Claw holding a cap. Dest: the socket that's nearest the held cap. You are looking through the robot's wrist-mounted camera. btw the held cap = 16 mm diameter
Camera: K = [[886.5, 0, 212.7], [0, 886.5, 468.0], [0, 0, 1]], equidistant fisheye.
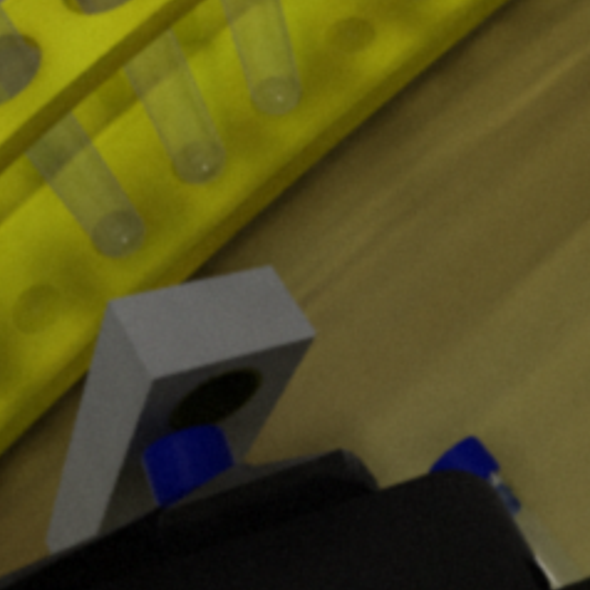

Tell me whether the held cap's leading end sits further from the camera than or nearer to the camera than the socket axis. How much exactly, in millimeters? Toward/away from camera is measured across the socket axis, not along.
3 mm further

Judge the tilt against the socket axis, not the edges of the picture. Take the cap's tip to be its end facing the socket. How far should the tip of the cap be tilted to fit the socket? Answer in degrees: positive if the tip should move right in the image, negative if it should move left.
-10°

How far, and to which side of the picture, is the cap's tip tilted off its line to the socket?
10° to the right

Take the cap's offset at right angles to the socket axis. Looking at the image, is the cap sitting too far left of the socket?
Yes

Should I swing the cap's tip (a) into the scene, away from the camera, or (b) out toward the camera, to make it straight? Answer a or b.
a

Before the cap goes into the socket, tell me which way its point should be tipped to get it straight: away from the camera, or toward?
Away

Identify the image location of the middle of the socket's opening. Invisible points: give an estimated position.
(216, 400)

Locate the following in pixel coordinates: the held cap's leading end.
(182, 442)

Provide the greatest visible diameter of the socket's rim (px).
94

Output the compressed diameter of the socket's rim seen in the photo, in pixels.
38

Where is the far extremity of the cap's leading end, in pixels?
(190, 452)

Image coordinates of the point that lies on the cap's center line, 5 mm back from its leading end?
(191, 467)

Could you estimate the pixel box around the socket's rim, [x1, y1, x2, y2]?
[174, 371, 257, 429]

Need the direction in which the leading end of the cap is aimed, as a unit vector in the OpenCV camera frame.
[-0.32, -0.92, 0.24]

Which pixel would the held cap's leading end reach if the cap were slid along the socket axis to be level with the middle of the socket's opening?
(175, 430)

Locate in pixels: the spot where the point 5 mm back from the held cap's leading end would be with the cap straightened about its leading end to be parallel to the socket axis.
(195, 465)
